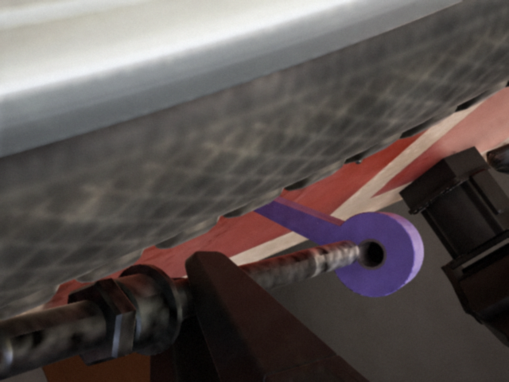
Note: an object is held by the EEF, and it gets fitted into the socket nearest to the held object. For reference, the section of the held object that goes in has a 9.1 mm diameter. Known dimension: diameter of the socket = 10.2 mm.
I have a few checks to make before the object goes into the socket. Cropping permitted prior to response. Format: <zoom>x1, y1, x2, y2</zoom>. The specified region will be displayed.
<zoom>310, 190, 410, 290</zoom>
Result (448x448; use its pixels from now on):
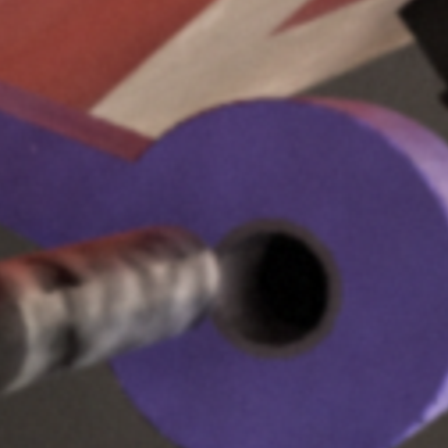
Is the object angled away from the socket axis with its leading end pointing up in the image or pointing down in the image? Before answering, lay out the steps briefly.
Leading end at x=174, y=277
20 mm back along its center line: x=74, y=306
If it were straight, that would be at x=107, y=294
The difference has a component of 13.3 px down in the image
At about 13.04 px/mm, that's 13.3 / 13.04 = 1.0 mm
Its back end leans asin(1.0 / 20) = 3° that way, so its leading end points up in the image
Final answer: up
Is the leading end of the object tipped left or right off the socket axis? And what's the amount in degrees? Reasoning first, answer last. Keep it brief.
Leading end at x=174, y=277
20 mm back along its center line: x=74, y=306
If it were straight, that would be at x=107, y=294
The difference has a component of 32.9 px left
At about 12.45 px/mm, that's 32.9 / 12.45 = 2.6 mm
Its back end leans asin(2.6 / 20) = 7° that way, so its leading end points right
Final answer: 7 degrees right
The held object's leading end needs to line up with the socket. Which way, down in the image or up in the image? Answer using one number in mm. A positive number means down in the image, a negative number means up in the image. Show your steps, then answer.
Leading end at x=174, y=277, socket at x=271, y=288
Gap along the axis ≈ 16.3 mm
Pushed straight in, it lands at x=221, y=266
Its miss has a component of 20.8 px up in the image
Scale that way ≈ 11.15 px/mm
Offset = 20.8 / 11.15 = 1.9 mm
Final answer: 1.9
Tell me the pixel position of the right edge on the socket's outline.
x=329, y=290
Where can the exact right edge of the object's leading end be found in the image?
x=226, y=280
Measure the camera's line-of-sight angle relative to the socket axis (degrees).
13
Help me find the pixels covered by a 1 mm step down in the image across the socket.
11.2
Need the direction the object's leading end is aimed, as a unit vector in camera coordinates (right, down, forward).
[0.54, -0.01, 0.84]
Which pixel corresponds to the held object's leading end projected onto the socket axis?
x=227, y=301
